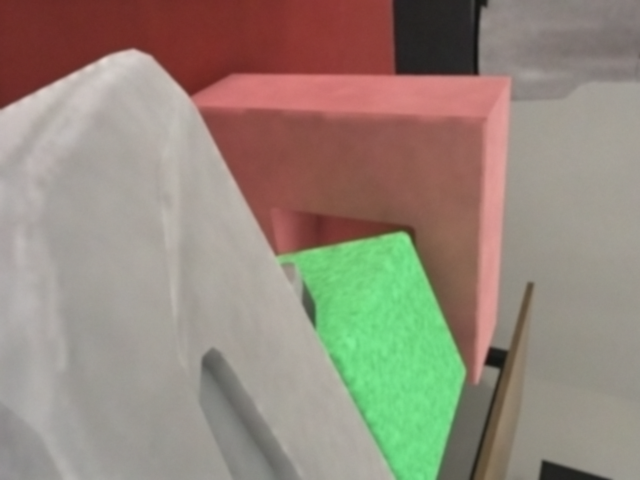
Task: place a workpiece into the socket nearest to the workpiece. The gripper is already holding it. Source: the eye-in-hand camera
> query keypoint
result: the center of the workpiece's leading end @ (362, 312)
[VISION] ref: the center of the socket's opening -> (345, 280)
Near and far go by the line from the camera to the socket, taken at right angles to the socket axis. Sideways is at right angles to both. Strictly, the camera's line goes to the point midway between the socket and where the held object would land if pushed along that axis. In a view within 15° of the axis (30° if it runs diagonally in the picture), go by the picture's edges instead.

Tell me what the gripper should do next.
Twist the workpiece 19° clockwise, as seen from its tail end. Shift the workpiece 12 mm left and 11 mm away from the camera. Then guide it straight in.
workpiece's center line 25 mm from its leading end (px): (335, 362)
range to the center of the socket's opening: 21.4 cm
